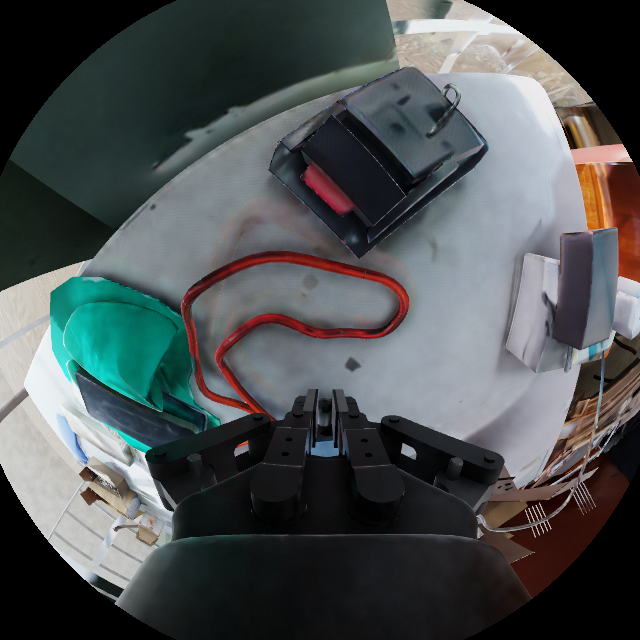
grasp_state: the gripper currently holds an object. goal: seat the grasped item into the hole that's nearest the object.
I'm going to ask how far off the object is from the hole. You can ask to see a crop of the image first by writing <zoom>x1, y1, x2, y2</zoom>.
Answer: <zoom>270, 370, 370, 470</zoom>
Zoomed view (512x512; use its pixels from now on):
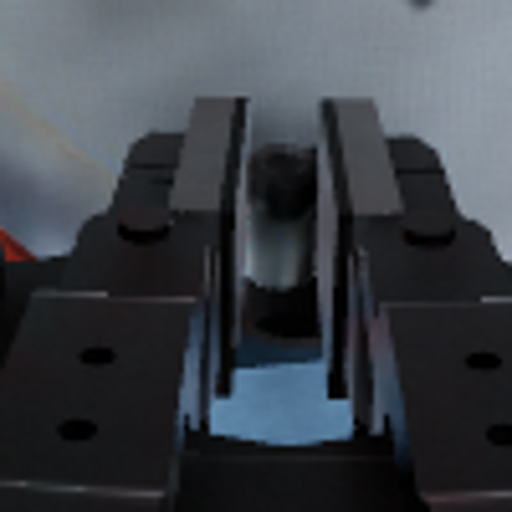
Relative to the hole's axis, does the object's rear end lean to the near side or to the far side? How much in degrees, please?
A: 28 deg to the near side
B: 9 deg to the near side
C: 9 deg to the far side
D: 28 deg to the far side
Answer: C
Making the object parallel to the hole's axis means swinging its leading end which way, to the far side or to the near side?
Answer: Far side
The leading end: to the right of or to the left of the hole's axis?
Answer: Left
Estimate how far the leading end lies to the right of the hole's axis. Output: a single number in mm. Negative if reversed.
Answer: -2.1
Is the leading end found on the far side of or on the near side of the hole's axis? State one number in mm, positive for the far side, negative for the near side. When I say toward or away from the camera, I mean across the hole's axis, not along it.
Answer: 2.4
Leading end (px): x=279, y=272
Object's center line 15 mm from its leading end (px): x=282, y=179
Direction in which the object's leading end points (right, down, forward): [-0.02, 0.97, 0.23]
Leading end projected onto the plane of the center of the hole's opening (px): x=279, y=286
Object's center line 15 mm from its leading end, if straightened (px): x=282, y=190
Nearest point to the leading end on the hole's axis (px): x=295, y=286
